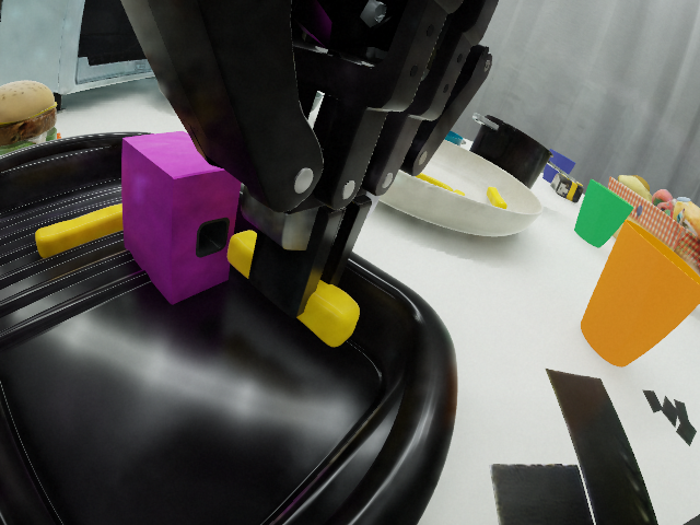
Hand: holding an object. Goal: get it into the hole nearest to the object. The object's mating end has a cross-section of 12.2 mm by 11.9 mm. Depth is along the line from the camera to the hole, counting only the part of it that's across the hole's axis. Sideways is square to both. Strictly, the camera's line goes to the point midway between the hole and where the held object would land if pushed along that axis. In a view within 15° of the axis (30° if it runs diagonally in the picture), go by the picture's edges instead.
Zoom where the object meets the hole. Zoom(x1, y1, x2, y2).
zoom(150, 170, 260, 280)
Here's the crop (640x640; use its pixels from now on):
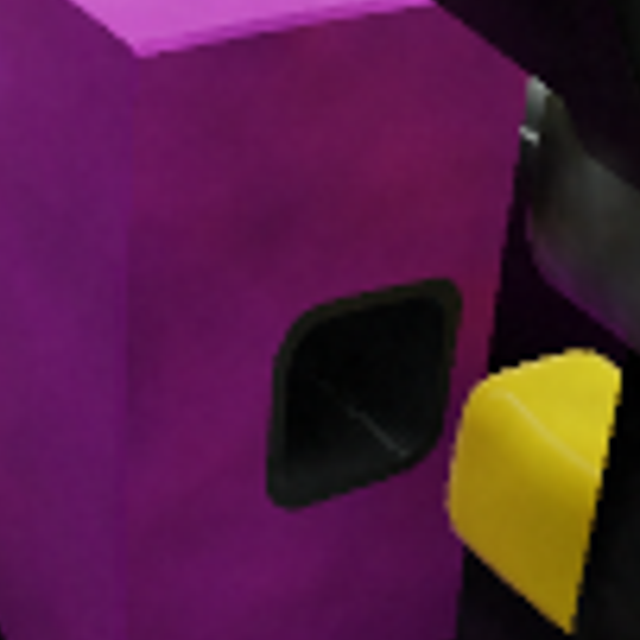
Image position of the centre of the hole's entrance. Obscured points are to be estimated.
[363, 393]
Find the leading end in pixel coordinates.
[500, 421]
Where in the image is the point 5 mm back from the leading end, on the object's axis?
[550, 460]
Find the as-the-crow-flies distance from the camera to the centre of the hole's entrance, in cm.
13.3 cm
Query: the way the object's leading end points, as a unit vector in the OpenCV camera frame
[-0.79, -0.51, 0.34]
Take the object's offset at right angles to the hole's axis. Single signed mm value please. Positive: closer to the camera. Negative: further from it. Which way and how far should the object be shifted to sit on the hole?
1.0
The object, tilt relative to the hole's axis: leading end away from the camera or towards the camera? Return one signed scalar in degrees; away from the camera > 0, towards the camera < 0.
-0.5
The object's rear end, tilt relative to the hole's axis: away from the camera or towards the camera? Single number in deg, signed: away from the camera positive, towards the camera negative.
0.5
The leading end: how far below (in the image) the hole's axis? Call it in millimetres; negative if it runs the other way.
-4.1
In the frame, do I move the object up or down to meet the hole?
down
